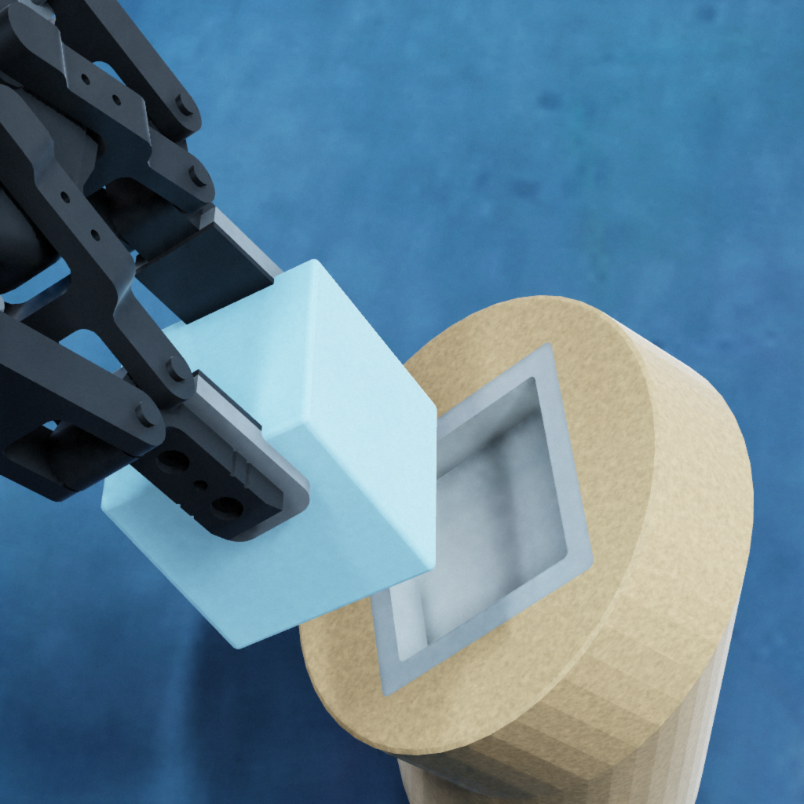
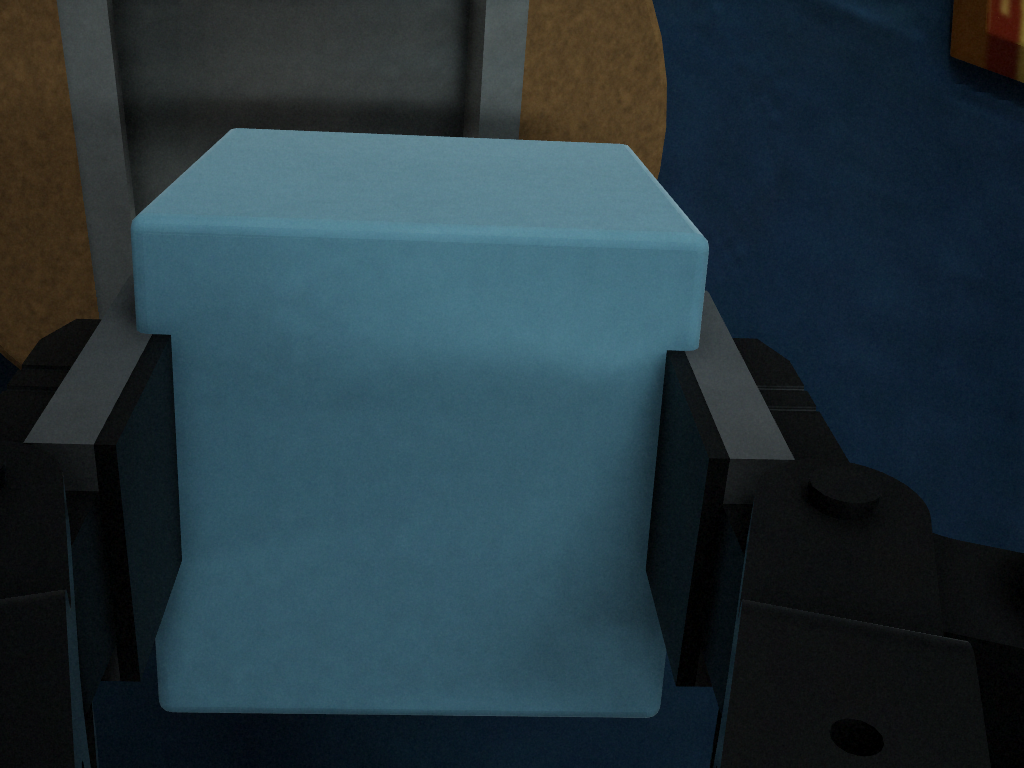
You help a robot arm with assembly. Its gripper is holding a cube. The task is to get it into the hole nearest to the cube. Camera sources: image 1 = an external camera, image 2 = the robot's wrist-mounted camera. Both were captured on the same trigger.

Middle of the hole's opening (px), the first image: [467, 518]
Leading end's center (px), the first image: [339, 528]
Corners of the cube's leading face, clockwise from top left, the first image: [249, 489], [438, 406], [437, 570], [235, 653]
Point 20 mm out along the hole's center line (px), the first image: [405, 485]
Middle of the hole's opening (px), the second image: [307, 160]
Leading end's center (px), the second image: [426, 327]
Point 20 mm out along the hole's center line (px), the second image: [321, 221]
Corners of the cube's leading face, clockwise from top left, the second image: [226, 126], [632, 142], [602, 504], [238, 496]
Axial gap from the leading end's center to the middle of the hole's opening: 33.2 mm
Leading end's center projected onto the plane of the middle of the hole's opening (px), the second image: [389, 215]
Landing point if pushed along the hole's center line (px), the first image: [444, 581]
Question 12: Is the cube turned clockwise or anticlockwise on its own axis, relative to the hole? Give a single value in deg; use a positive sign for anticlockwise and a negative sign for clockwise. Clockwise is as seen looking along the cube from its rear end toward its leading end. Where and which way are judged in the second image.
-1
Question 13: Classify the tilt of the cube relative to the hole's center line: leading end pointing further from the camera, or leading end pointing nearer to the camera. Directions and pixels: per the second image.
Further
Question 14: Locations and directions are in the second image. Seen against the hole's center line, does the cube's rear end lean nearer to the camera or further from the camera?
Nearer
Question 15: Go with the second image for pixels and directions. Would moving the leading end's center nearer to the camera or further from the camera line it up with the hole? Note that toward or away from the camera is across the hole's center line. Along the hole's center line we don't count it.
Nearer
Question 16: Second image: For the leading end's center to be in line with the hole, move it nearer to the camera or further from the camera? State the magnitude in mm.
Nearer, 12.1 mm
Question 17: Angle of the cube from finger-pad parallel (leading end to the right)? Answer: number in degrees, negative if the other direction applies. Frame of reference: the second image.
0
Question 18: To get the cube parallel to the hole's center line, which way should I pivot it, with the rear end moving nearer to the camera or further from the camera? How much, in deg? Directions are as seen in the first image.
0°
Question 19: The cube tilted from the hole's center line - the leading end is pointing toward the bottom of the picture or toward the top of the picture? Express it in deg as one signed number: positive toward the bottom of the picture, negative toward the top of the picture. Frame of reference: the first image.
+17
